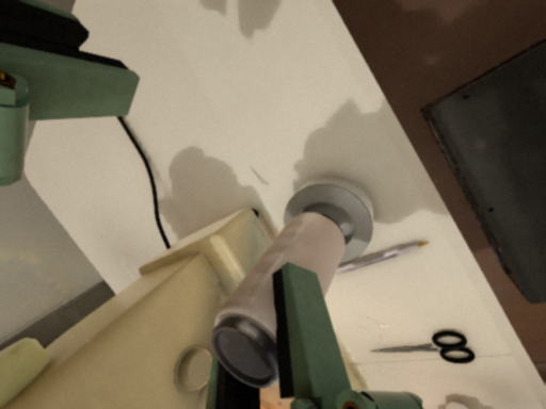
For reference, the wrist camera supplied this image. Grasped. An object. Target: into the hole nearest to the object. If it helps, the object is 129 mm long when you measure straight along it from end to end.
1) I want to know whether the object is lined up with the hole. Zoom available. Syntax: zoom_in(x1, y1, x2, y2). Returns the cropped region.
zoom_in(200, 89, 520, 409)
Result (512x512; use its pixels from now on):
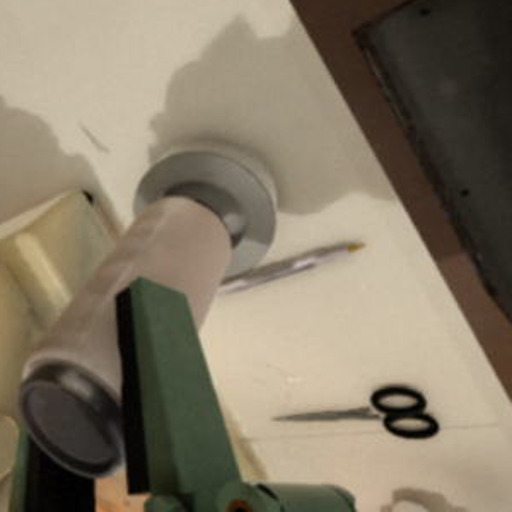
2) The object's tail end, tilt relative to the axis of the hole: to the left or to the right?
left
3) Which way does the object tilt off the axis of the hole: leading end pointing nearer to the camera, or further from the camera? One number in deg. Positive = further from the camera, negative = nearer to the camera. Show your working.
If it were straight, the object would be seen about 32° from end-on
It's seen about 30° from end-on
Its tail end leans 32 - 30 = 2° nearer to the camera, so its leading end points further from the camera
Answer: +2
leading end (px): x=184, y=234
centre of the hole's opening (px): x=198, y=219
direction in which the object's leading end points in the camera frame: [0.42, -0.31, 0.85]
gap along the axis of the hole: 24.1 mm
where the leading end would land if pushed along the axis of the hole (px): x=192, y=216
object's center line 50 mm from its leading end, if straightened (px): x=159, y=285
